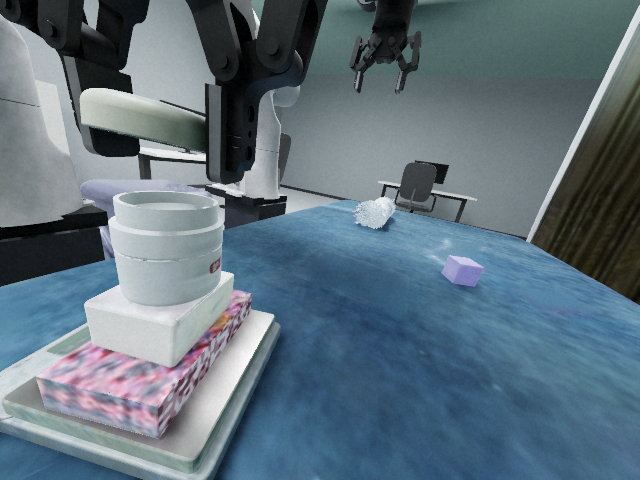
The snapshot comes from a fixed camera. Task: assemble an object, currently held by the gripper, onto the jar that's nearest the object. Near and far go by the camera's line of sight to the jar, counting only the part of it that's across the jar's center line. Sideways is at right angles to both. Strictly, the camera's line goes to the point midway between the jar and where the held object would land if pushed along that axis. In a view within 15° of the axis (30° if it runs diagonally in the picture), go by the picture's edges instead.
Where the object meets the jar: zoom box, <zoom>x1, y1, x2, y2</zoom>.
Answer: <zoom>60, 10, 280, 230</zoom>
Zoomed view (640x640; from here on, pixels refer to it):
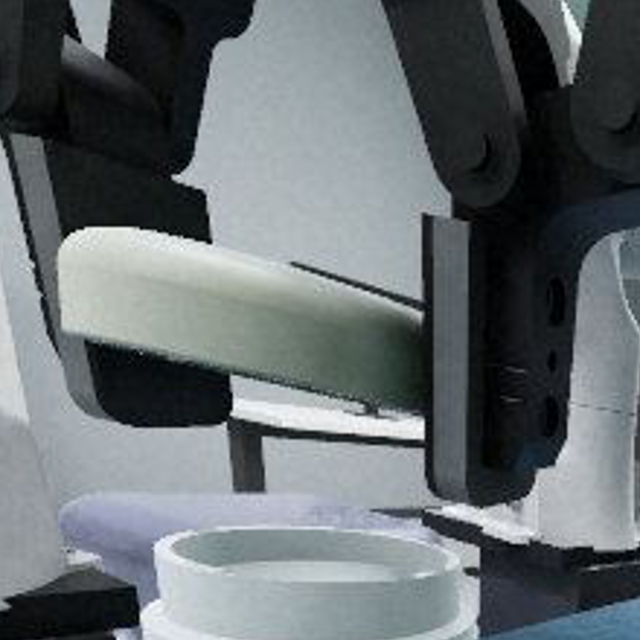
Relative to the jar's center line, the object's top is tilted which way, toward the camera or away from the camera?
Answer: away
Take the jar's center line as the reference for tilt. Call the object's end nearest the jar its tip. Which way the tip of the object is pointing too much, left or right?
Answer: It points too much to the left.
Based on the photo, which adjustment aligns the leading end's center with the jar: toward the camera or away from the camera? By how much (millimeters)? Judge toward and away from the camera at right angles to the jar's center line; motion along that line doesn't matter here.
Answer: Hard to tell from this view: probably between 6 mm toward and 5 mm away. I'd look again from closer, or from another side.
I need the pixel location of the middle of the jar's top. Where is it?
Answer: (323, 550)
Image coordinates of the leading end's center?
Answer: (310, 390)
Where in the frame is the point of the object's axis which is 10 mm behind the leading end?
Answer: (312, 324)
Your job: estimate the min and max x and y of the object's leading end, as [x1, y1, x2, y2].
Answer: [62, 333, 491, 431]
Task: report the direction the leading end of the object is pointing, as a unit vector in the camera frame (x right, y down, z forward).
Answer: [-0.21, 0.95, 0.25]
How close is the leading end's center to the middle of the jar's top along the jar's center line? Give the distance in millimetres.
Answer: 26 mm
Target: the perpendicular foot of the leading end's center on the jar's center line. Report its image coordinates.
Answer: (313, 391)
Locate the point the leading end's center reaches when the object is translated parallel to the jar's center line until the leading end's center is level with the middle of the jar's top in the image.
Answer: (320, 550)
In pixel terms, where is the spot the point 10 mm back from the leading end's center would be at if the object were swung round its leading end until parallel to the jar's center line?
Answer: (306, 322)
